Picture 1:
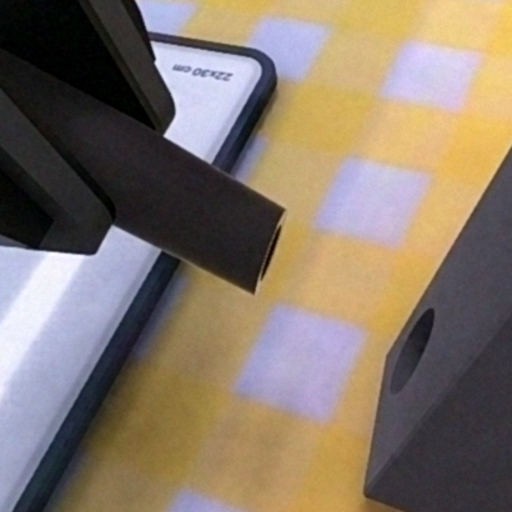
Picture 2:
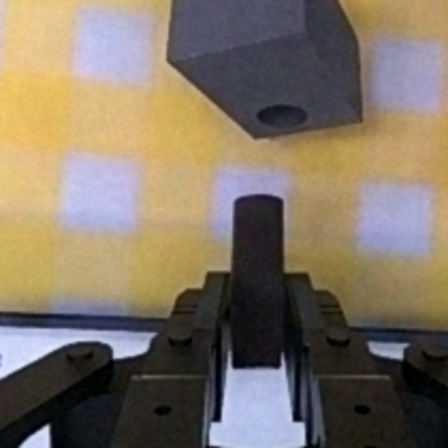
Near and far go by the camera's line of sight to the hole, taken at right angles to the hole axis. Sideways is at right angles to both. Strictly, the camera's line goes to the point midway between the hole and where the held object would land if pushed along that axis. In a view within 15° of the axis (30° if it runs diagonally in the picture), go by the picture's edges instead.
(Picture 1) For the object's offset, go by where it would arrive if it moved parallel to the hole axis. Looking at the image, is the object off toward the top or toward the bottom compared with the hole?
It's off toward the top of the image.
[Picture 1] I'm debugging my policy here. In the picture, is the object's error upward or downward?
Upward
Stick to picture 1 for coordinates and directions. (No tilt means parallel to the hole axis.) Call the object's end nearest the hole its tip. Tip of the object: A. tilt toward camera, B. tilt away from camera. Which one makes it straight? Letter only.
A
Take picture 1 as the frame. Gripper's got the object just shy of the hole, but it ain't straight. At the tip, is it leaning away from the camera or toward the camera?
Away
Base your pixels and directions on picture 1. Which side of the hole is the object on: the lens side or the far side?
the far side
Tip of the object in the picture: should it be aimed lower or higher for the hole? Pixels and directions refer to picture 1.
higher
